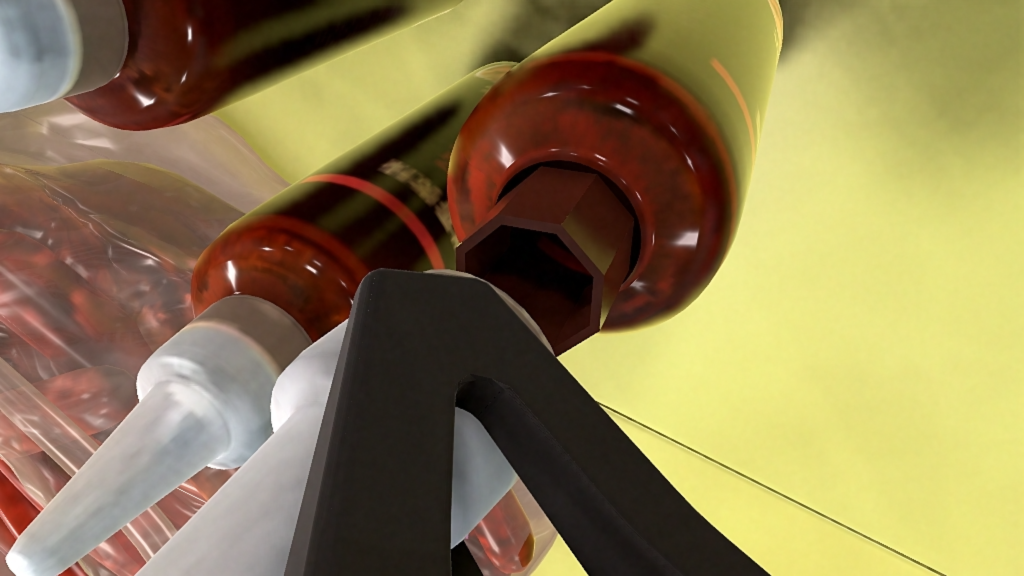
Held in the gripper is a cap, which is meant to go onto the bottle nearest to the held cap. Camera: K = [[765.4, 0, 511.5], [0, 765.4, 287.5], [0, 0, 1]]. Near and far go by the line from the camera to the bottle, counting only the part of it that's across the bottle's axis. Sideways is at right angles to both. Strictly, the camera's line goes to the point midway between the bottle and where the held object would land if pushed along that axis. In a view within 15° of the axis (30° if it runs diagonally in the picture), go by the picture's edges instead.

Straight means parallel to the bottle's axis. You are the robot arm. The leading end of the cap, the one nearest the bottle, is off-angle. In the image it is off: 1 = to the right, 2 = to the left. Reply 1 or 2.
1

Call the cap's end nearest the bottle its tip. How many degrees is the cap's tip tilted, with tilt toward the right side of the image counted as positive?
10°

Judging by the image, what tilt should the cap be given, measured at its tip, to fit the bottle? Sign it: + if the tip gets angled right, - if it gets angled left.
-10°

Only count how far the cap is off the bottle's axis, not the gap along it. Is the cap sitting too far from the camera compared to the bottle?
Yes

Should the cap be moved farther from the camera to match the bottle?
No

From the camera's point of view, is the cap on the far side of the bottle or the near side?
The far side
